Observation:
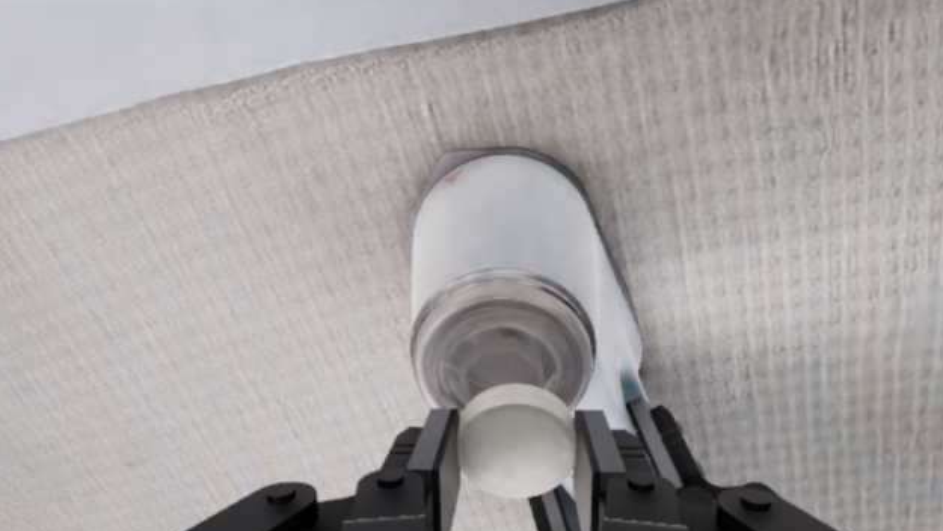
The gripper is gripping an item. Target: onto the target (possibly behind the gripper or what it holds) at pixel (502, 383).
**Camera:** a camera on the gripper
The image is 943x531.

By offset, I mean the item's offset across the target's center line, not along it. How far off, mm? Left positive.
-4.0 mm
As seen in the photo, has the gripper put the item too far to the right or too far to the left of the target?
It has put it too far to the right.
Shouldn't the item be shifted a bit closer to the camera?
Yes
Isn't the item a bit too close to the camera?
No
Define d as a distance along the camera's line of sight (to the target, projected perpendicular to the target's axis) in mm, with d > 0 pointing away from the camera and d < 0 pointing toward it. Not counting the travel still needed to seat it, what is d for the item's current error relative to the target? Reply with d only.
2.3
